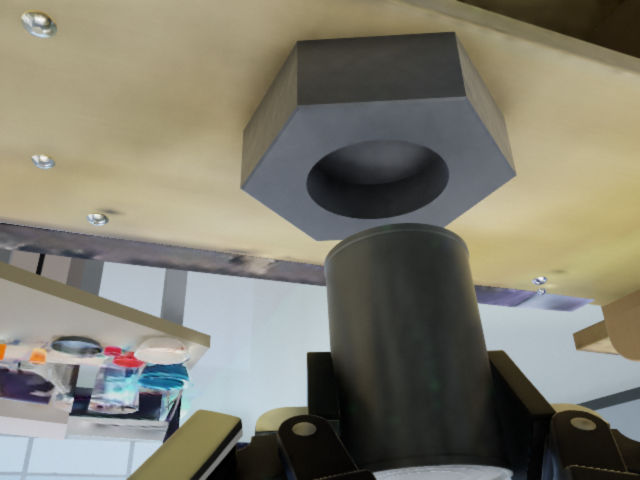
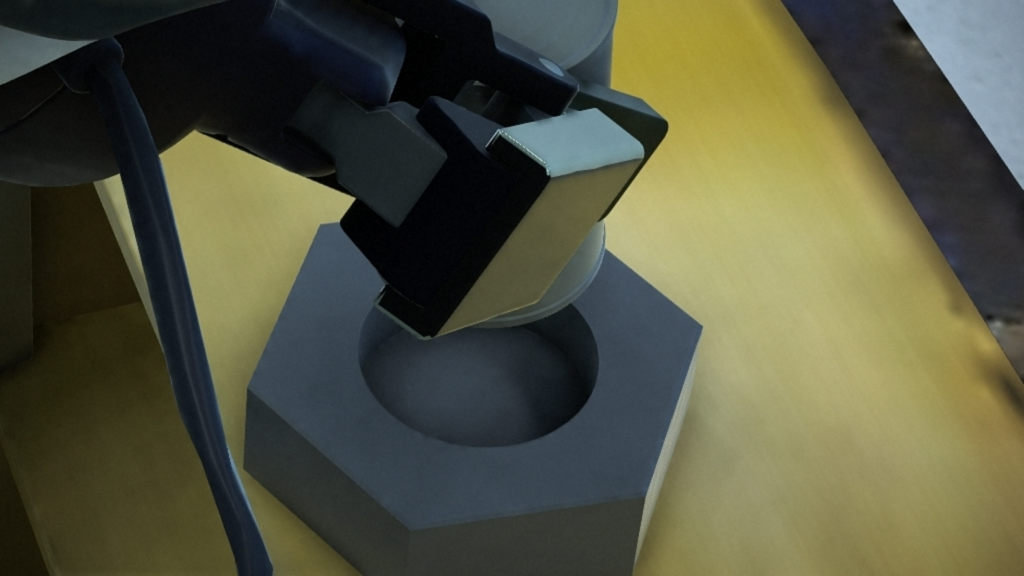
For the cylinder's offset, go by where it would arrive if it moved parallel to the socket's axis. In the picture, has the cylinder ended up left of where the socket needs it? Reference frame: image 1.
No
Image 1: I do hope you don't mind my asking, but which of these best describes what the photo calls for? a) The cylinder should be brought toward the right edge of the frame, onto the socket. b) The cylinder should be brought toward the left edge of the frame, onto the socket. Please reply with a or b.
b
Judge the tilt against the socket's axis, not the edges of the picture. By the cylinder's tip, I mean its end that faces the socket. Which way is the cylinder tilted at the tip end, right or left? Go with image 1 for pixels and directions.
Left
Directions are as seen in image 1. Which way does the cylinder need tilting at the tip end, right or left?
Right
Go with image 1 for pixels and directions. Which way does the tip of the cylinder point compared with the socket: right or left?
Left
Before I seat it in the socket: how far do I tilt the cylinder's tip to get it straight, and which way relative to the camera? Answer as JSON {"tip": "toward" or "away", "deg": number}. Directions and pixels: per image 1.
{"tip": "toward", "deg": 3.5}
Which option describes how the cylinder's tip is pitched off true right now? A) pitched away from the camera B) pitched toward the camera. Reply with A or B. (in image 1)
A
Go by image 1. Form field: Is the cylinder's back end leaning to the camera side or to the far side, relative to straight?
The back end leans 3.5° to the camera side.
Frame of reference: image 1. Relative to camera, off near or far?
Far
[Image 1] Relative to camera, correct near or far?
Near
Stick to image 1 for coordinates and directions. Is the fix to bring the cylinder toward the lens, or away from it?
Toward the lens, 3.1 mm.
